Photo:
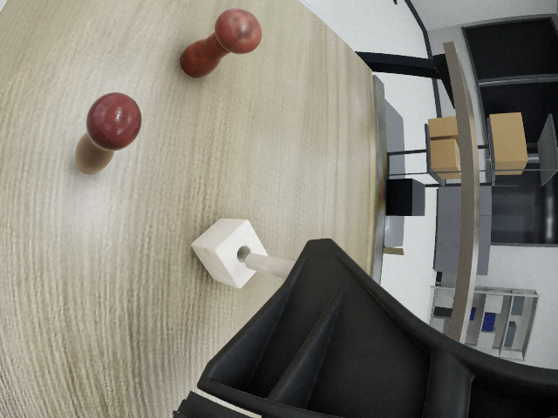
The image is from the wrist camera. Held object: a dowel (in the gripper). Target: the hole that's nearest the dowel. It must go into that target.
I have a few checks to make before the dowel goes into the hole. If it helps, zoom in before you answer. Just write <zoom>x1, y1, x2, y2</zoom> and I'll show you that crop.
<zoom>210, 200, 320, 310</zoom>
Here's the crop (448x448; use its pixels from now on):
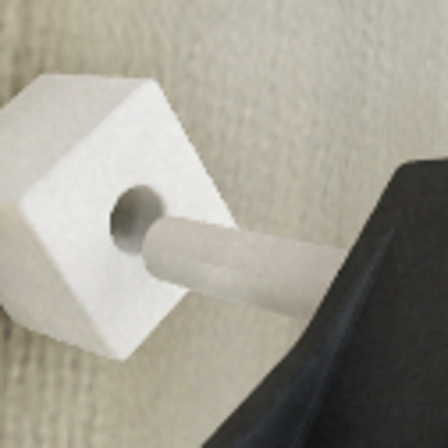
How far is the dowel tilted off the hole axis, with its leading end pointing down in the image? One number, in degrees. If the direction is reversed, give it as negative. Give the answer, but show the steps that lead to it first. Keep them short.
Leading end at (167, 248)
20 mm back along its center line: (275, 274)
If it were straight, that would be at (276, 271)
The difference has a component of 2.8 px down in the image
At about 8.38 px/mm, that's 2.8 / 8.38 = 0.3 mm
Its back end leans asin(0.3 / 20) = 1° that way, so its leading end points up in the image
Final answer: -1
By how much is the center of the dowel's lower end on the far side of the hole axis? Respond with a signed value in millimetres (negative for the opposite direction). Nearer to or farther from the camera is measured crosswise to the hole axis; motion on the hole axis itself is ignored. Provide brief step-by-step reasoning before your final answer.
Leading end at (167, 248), hole at (140, 221)
Gap along the axis ≈ 10.6 mm
Pushed straight in, it lands at (117, 236)
Its miss has a component of 19.8 px closer to the camera
Scale that way ≈ 5.54 px/mm
Offset = 19.8 / 5.54 = 3.6 mm
Final answer: -3.6
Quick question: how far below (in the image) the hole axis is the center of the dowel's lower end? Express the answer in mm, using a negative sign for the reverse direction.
2.8
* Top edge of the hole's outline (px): (148, 185)
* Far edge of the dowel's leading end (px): (191, 252)
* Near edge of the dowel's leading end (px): (141, 242)
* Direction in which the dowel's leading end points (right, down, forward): [-0.71, -0.02, 0.70]
